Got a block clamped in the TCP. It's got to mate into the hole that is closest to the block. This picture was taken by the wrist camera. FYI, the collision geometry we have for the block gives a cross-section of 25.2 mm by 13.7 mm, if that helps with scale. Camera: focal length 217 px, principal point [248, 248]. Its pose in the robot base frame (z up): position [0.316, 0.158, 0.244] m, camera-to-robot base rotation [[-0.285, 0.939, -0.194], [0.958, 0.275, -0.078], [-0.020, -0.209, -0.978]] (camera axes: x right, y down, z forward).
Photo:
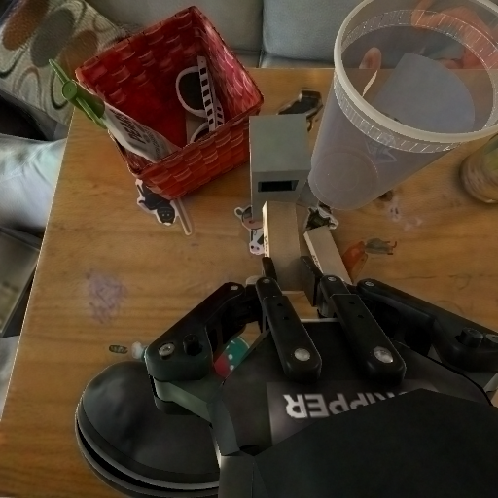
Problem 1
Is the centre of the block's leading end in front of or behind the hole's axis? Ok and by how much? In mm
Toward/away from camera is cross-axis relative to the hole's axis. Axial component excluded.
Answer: behind, 15.4 mm
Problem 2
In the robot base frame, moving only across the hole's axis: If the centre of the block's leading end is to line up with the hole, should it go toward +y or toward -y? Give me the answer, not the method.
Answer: -y
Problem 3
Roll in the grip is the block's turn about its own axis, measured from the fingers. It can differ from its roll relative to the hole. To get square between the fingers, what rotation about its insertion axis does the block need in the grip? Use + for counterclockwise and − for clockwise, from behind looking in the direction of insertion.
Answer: 10°
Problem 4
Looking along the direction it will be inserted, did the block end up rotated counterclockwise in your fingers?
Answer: No
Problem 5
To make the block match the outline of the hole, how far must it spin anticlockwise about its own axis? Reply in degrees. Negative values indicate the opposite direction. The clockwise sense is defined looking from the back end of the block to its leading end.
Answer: 12
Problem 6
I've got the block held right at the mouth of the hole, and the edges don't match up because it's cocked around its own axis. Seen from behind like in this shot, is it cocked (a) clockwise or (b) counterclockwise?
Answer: a
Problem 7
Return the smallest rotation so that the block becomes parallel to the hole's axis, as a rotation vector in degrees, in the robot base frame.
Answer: [-3, 7, 1]
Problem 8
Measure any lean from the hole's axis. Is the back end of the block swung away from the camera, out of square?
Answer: No
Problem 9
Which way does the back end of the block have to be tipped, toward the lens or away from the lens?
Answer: Away from the lens
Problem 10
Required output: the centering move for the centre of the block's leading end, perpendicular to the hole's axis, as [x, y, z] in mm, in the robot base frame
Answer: [0.6, -1.7, 15.3]
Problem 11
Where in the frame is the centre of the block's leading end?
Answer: [278, 205]
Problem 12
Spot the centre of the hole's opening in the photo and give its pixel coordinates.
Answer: [277, 186]
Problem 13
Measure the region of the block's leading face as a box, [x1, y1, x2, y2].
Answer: [262, 200, 295, 210]
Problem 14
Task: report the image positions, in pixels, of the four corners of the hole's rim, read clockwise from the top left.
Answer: [261, 182], [295, 181], [291, 189], [260, 191]
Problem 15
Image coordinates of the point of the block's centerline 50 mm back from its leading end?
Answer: [282, 261]
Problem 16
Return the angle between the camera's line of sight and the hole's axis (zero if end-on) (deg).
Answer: 62°
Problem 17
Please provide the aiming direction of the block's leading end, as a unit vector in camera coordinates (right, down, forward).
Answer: [-0.02, -0.94, 0.34]
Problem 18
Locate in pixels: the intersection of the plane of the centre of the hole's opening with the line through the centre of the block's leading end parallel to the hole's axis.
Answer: [277, 194]
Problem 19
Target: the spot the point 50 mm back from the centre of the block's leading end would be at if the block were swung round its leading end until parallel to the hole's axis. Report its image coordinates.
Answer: [282, 263]
